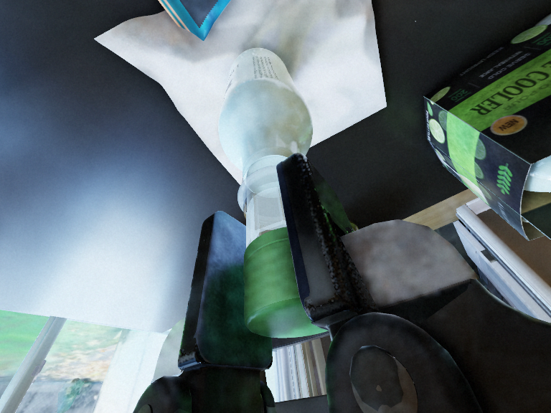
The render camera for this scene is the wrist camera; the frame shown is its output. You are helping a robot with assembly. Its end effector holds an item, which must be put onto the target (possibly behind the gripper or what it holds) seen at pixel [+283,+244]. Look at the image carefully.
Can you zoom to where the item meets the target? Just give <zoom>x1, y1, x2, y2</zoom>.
<zoom>210, 190, 360, 340</zoom>
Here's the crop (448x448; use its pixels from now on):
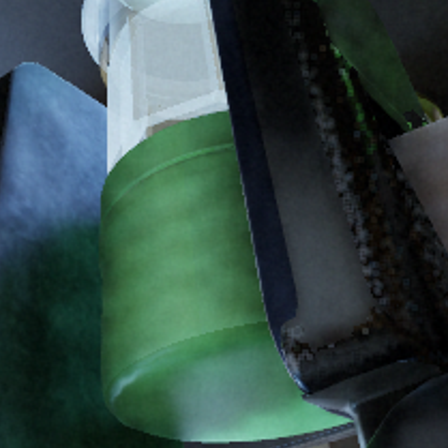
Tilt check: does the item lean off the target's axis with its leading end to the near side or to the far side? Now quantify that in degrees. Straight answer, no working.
1 deg to the far side
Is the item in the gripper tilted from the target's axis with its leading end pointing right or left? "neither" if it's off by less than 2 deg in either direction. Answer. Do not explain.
neither
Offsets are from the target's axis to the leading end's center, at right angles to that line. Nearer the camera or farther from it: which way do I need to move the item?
Nearer the camera.
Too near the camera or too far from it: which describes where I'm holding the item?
Too far from it.
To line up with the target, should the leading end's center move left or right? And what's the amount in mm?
2 mm left
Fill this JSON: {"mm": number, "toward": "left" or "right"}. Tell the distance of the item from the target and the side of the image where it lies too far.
{"mm": 2, "toward": "right"}
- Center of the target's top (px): (217, 162)
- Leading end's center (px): (239, 195)
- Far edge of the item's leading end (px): (249, 259)
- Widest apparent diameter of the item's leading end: 279 px
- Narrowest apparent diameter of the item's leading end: 153 px
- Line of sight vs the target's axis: 56 deg
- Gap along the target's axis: 3 mm
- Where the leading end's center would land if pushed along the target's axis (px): (235, 169)
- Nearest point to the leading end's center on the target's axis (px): (221, 188)
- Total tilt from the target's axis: 1 deg
